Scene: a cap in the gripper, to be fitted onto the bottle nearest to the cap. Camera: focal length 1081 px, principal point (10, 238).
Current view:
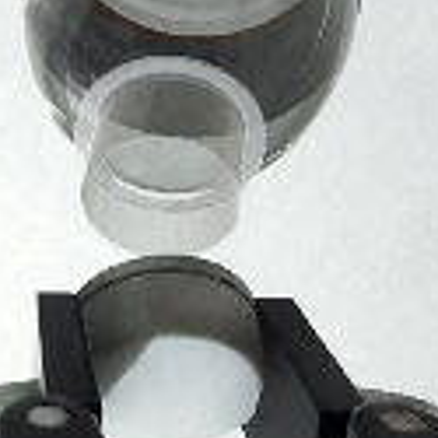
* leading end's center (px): (160, 322)
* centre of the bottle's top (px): (168, 142)
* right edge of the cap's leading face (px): (256, 323)
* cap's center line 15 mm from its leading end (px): (169, 396)
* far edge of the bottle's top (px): (159, 214)
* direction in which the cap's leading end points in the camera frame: [0.02, -0.68, 0.73]
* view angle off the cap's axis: 48°
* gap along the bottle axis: 27.1 mm
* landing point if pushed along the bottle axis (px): (174, 210)

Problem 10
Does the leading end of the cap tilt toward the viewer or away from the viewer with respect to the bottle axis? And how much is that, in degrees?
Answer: 0°

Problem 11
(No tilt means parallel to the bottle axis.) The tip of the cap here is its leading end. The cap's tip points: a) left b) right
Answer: a

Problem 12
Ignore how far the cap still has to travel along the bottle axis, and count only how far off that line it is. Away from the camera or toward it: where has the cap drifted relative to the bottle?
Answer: Away from it

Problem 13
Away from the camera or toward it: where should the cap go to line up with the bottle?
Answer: Toward it
